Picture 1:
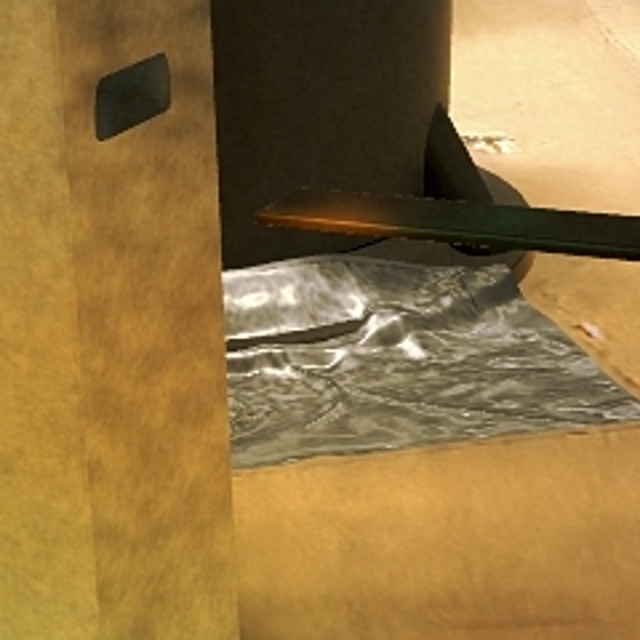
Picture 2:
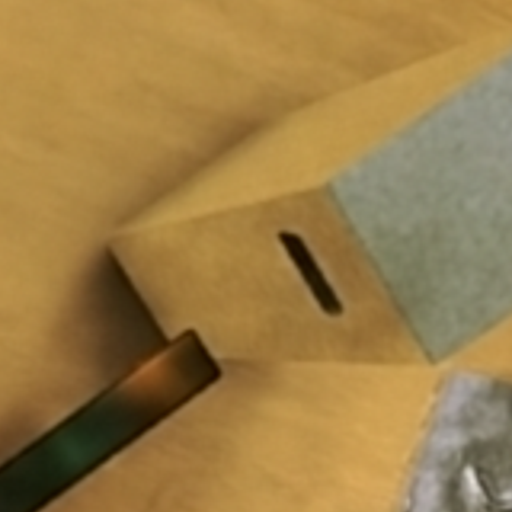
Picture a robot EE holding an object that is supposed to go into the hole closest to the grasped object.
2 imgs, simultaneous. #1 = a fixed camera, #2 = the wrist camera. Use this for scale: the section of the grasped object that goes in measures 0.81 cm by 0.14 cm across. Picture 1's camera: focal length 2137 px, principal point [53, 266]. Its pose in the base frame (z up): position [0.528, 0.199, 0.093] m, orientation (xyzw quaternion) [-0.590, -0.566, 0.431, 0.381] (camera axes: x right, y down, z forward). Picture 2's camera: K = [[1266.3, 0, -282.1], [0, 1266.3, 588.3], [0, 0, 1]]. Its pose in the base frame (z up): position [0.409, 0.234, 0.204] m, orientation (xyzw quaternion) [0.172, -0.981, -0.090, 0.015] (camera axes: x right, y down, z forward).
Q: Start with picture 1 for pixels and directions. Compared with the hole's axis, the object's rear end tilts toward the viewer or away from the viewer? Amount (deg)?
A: 0 degrees
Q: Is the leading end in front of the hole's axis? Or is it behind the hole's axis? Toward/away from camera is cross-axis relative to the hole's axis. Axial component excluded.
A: behind
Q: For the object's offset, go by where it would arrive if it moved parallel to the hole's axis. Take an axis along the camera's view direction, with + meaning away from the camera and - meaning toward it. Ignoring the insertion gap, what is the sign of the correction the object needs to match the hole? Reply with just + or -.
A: -
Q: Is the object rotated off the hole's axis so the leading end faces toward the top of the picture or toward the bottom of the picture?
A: down
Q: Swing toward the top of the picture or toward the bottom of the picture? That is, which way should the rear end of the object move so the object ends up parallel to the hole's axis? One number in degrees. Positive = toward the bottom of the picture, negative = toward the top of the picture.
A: 3
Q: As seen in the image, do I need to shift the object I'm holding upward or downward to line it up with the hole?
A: upward
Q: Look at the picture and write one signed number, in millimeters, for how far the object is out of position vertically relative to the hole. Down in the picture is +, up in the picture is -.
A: +8.0 mm
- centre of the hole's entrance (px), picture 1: [133, 96]
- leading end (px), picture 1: [273, 204]
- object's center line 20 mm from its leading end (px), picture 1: [486, 221]
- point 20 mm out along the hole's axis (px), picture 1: [333, 117]
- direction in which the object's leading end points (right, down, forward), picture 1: [-0.82, -0.08, 0.56]
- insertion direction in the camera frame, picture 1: [-0.81, -0.14, 0.56]
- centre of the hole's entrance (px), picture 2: [311, 273]
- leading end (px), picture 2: [208, 350]
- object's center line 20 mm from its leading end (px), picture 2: [85, 442]
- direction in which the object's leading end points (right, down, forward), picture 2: [0.80, -0.60, -0.07]
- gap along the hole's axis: 12.2 mm
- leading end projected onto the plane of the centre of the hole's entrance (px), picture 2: [288, 295]
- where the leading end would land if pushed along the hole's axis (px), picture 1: [156, 188]
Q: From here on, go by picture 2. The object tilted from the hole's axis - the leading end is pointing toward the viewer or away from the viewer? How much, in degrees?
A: 2 degrees away
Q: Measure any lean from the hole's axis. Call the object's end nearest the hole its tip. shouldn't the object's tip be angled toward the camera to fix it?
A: yes
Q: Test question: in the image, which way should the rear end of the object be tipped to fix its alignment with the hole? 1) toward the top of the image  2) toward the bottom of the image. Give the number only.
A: 1
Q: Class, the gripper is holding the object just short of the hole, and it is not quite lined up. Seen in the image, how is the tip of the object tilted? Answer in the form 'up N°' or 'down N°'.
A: up 2°
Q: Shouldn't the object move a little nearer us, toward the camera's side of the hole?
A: Yes
